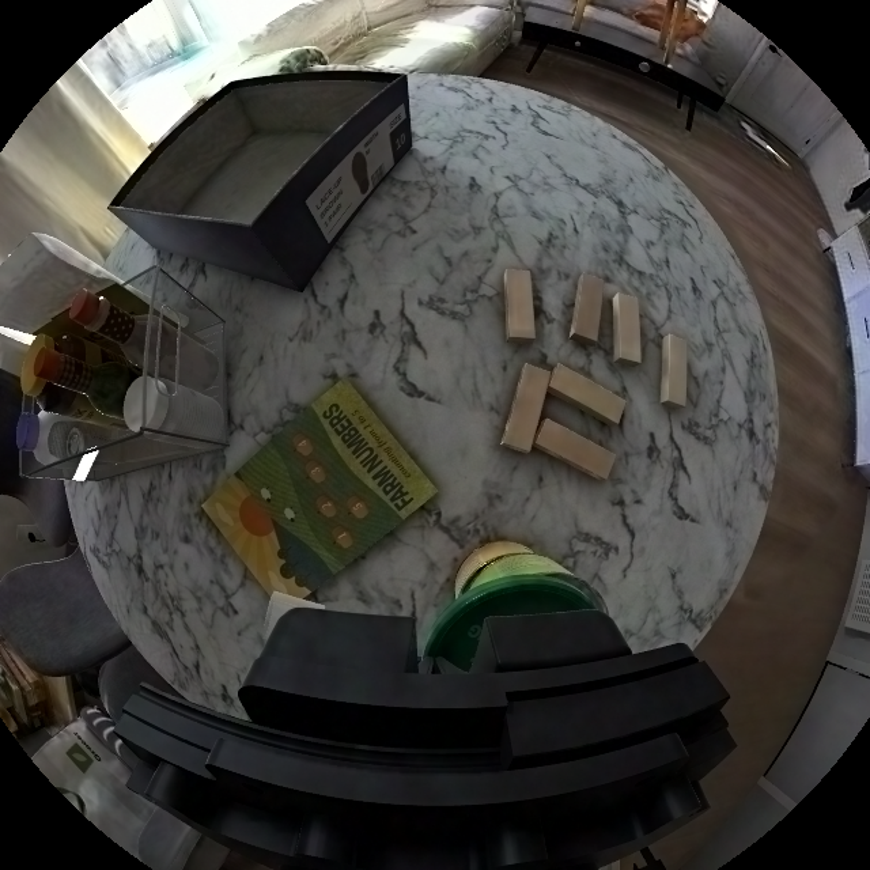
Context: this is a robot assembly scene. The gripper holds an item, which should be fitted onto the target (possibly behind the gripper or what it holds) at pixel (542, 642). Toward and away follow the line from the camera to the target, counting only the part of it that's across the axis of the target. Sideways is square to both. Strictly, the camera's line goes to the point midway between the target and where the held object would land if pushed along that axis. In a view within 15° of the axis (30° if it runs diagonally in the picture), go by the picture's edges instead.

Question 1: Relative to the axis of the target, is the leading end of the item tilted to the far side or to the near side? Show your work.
If it were straight, the item would be seen about 31° from end-on
It's seen about 34° from end-on
Its back end leans 34 - 31 = 3° to the far side, so its leading end points to the near side
So: near side
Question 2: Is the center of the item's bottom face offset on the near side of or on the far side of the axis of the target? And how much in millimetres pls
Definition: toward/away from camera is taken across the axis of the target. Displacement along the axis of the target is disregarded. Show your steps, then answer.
Leading end at (516, 659), target at (542, 642)
Gap along the axis ≈ 33.0 mm
Pushed straight on, it lands at (505, 632)
Its miss has a component of 25.9 px to the near side
Scale that way ≈ 1.49 px/mm
Offset = 25.9 / 1.49 = 17.4 mm
So: near side, 17.4 mm
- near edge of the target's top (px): (511, 582)
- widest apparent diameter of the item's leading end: 185 px
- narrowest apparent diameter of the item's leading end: 146 px
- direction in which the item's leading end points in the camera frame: [0.00, 0.09, 1.00]
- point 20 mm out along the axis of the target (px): (552, 657)
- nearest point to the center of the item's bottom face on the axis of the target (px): (559, 668)
